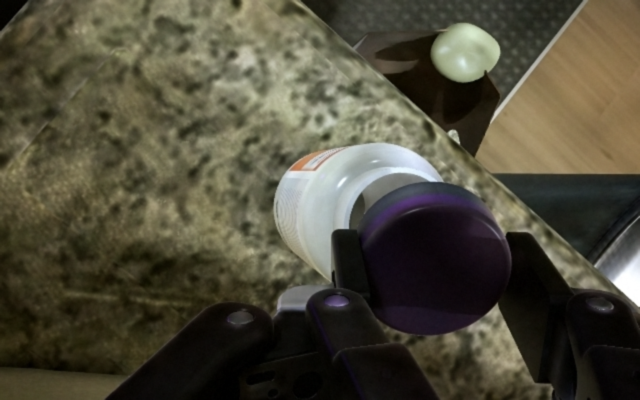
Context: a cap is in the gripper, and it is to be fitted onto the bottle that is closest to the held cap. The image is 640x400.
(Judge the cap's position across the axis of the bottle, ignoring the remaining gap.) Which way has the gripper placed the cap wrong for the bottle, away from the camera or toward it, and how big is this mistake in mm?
Away from the camera, 3.4 mm.
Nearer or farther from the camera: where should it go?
nearer
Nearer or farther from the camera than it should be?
farther
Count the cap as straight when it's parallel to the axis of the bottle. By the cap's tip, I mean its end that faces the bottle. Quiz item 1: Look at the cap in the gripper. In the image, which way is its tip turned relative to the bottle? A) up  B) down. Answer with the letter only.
A
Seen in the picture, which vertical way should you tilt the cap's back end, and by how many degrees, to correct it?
Up, 25°
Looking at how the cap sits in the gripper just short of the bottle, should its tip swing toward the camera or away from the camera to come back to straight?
Its tip should swing 2° toward the camera.
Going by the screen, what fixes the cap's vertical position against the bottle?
Bring it higher
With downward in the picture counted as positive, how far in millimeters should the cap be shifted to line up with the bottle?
-3.7 mm
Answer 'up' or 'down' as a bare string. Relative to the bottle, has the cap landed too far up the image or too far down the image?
down
